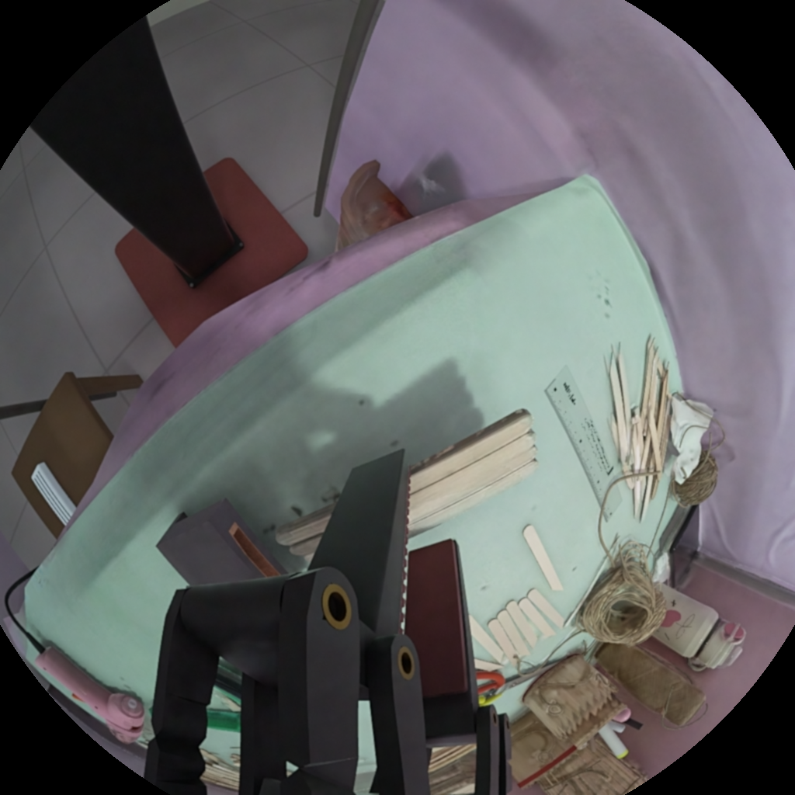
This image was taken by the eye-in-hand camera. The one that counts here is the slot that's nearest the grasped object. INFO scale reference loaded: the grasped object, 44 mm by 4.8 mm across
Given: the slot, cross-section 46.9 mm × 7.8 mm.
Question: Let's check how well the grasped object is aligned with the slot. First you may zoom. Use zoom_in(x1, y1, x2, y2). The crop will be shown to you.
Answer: zoom_in(140, 315, 620, 795)
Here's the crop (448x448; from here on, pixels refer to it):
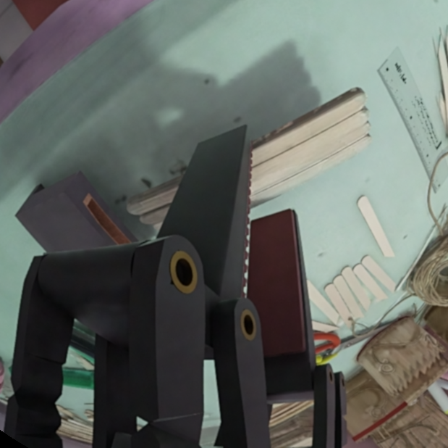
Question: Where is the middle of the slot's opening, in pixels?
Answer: [120, 239]
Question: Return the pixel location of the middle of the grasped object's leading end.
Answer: [150, 223]
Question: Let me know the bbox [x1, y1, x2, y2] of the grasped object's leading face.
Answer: [124, 202, 172, 238]
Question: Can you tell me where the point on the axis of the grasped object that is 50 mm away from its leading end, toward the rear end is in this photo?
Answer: [241, 186]
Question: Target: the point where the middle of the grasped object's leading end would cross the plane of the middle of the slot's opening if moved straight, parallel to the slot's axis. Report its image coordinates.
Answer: [132, 230]
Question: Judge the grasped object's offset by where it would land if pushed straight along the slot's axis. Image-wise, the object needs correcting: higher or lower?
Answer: Lower
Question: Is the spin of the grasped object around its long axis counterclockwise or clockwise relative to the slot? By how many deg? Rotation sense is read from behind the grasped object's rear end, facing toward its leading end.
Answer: Counterclockwise, 24 degrees
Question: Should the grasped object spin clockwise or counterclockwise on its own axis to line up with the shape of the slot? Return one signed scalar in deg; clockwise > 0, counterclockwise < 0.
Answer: 24
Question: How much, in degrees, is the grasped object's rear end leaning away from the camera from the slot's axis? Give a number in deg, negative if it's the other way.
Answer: -1
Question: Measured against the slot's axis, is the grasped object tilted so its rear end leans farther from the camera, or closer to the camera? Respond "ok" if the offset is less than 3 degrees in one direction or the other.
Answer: ok
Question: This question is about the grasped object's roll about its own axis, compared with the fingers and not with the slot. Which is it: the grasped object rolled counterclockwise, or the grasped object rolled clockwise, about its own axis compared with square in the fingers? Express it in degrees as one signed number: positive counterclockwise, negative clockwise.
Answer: 20
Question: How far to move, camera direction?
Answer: 13 mm toward the camera.
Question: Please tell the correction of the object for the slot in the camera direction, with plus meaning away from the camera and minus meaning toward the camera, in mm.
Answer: -13 mm
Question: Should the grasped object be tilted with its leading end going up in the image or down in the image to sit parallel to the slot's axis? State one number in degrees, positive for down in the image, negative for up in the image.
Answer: 1
